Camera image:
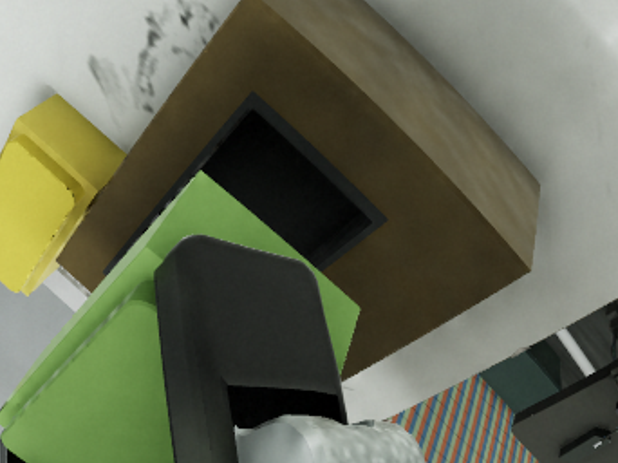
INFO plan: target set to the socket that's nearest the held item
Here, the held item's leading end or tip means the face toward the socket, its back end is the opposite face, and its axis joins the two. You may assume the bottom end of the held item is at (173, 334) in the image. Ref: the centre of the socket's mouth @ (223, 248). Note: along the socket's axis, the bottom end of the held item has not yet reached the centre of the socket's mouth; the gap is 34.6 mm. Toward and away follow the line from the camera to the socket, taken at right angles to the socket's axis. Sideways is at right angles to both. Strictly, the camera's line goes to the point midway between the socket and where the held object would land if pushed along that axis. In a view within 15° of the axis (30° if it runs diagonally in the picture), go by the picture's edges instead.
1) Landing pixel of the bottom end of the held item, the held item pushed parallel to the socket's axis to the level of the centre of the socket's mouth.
(250, 234)
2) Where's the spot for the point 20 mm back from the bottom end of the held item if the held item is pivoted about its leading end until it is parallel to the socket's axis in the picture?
(114, 411)
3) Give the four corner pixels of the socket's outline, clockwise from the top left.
(249, 105), (373, 222), (203, 354), (110, 270)
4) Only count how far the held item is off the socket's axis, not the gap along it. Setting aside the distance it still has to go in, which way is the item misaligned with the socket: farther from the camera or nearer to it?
Nearer
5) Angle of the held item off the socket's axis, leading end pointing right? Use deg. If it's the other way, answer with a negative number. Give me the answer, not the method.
-6
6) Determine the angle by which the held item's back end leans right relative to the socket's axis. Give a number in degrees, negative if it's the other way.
6
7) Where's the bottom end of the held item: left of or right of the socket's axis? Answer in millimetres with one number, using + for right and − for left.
2.6
